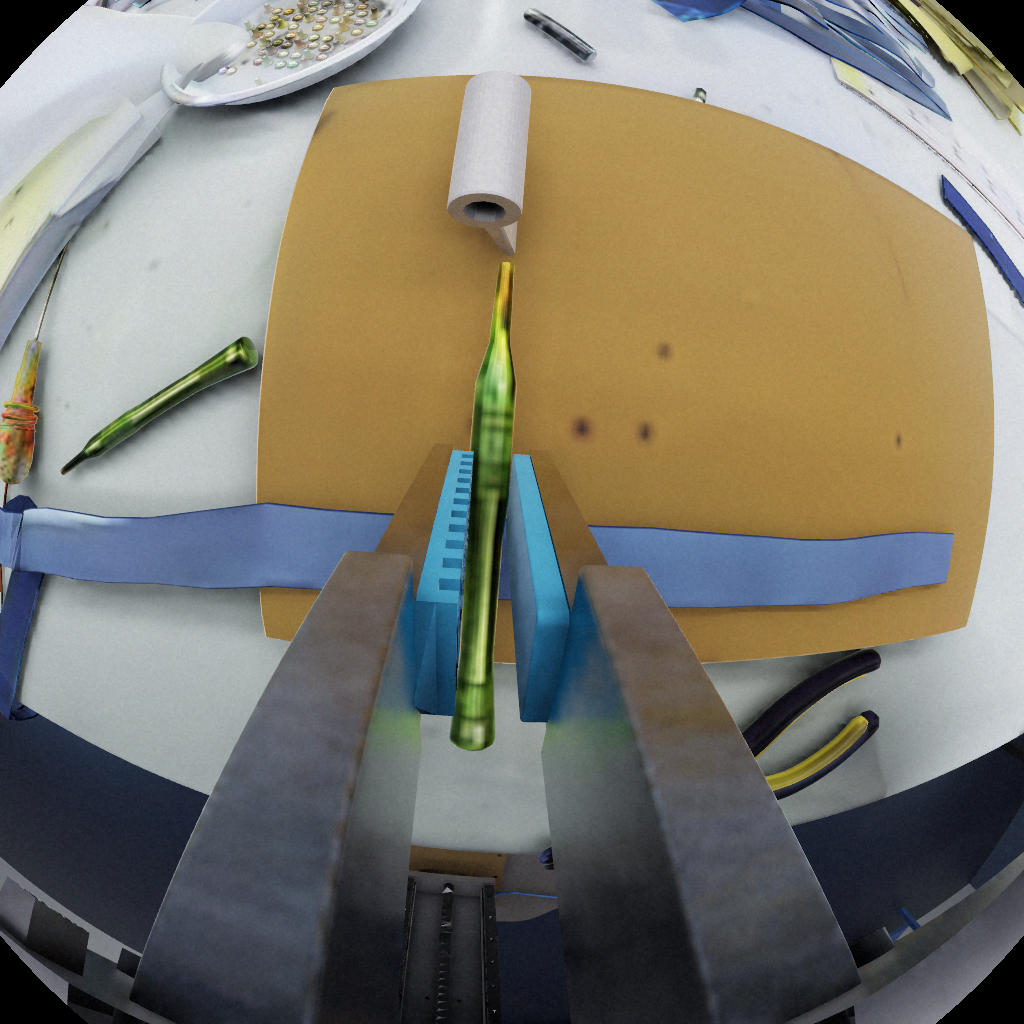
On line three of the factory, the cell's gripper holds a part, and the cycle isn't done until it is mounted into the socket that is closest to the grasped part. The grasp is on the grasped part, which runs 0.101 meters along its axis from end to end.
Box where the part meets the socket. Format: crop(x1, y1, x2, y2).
crop(380, 120, 660, 400)
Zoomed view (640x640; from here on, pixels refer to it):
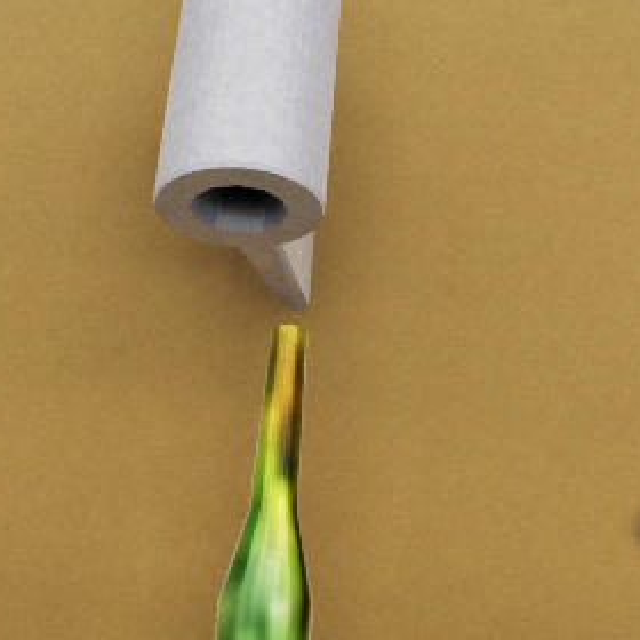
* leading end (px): (289, 332)
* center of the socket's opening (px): (238, 209)
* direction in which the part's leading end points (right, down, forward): [0.08, -0.99, -0.11]
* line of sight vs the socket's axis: 60 degrees
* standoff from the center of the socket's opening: 13 mm
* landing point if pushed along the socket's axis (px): (299, 211)
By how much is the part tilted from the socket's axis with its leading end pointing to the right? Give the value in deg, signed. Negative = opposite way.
1
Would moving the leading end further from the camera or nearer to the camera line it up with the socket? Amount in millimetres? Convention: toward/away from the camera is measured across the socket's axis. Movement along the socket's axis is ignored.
0 mm
